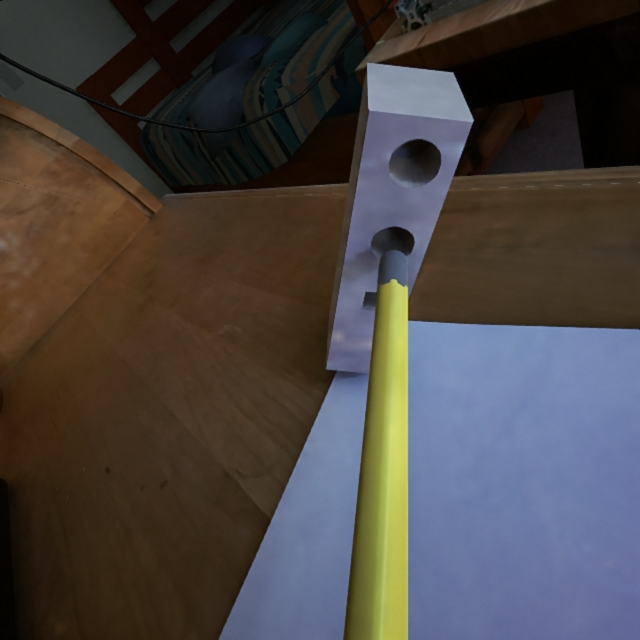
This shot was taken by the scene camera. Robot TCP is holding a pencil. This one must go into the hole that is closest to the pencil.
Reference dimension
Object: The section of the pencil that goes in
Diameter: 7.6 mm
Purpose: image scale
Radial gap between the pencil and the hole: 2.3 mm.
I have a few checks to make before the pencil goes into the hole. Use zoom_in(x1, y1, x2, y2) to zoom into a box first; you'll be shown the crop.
zoom_in(290, 190, 460, 360)
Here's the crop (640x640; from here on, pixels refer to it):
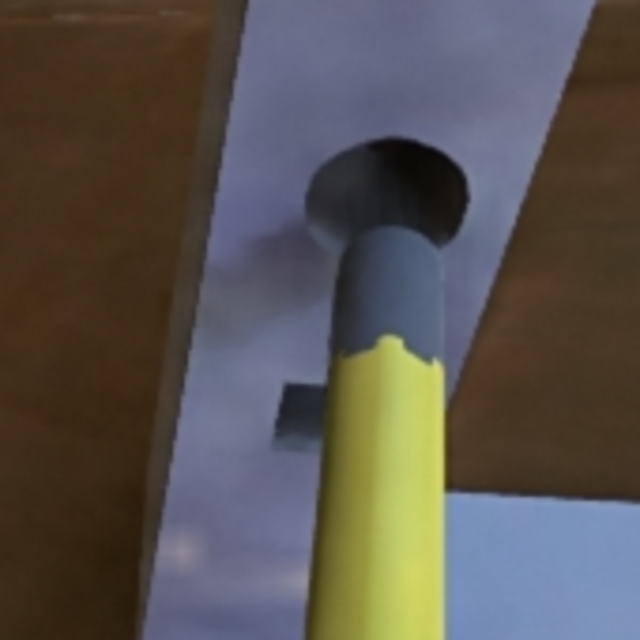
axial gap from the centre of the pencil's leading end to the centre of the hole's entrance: 7.5 mm
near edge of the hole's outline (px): (380, 137)
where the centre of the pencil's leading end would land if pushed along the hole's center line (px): (384, 199)
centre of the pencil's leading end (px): (390, 267)
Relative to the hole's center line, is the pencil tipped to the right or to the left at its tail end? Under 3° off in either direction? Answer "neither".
left
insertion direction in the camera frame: [0.07, -0.76, 0.65]
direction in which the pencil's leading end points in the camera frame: [0.17, -0.64, 0.75]
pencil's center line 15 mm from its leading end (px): (384, 393)
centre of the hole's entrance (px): (385, 205)
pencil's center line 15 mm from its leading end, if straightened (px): (402, 422)
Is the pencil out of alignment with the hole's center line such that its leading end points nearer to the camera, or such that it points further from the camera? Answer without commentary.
further
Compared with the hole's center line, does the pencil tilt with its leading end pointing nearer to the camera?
no
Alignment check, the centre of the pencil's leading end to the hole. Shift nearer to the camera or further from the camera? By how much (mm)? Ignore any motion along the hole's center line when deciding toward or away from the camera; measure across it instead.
0.5 mm further
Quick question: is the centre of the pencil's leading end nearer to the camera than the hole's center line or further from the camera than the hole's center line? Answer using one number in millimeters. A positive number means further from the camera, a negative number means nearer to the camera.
-0.5
